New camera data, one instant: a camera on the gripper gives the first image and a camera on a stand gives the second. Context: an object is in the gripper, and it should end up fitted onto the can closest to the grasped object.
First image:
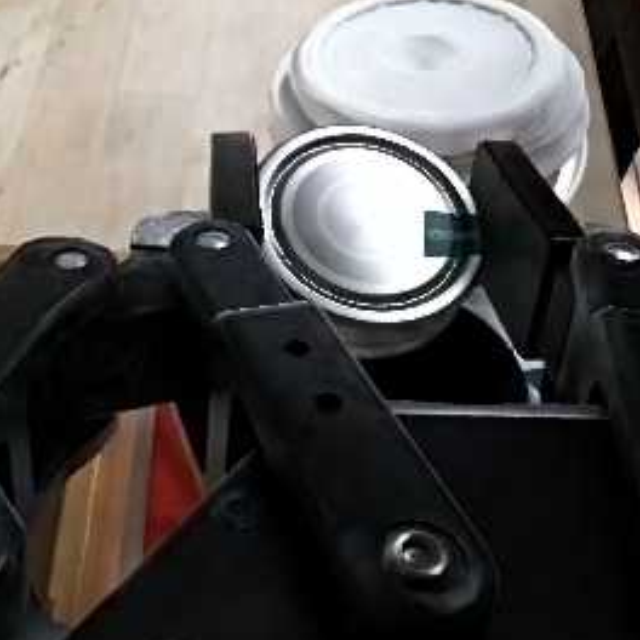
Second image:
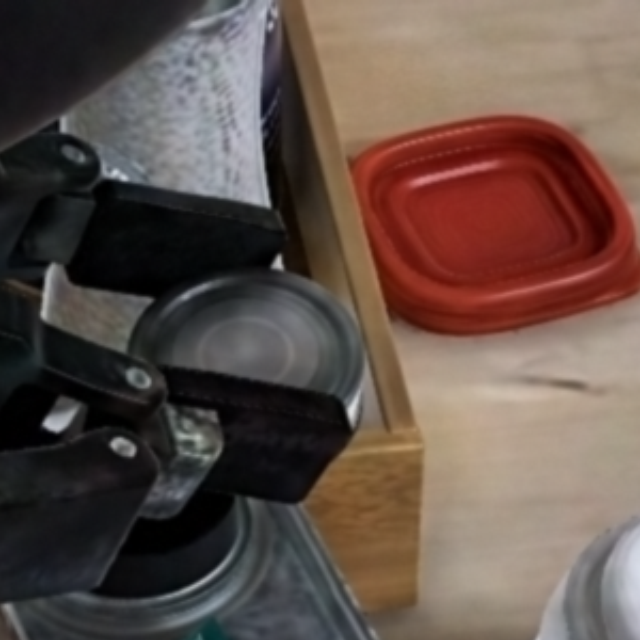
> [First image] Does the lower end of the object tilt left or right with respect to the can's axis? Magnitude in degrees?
7.1° left
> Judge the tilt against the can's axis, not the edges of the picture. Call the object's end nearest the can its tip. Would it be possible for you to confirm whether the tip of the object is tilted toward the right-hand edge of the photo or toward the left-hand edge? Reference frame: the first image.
It is tilted toward the left-hand edge.
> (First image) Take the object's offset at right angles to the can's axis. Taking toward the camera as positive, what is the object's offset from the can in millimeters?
-19 mm
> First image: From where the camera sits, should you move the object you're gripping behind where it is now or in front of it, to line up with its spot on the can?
In front
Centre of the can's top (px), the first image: (418, 387)
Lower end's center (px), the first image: (350, 255)
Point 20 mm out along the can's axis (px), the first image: (437, 331)
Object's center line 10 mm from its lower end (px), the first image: (362, 226)
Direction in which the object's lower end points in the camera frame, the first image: [-0.10, 0.60, 0.80]
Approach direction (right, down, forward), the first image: [0.02, 0.63, 0.78]
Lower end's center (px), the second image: (246, 398)
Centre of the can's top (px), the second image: (132, 482)
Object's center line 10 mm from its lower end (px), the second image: (245, 364)
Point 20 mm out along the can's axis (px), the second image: (129, 403)
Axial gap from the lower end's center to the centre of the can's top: 6 mm
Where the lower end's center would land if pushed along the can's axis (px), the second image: (246, 422)
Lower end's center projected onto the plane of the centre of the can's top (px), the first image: (347, 273)
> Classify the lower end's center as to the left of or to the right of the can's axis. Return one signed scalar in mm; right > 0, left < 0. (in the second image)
21
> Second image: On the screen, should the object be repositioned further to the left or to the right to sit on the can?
It should be repositioned further to the left.
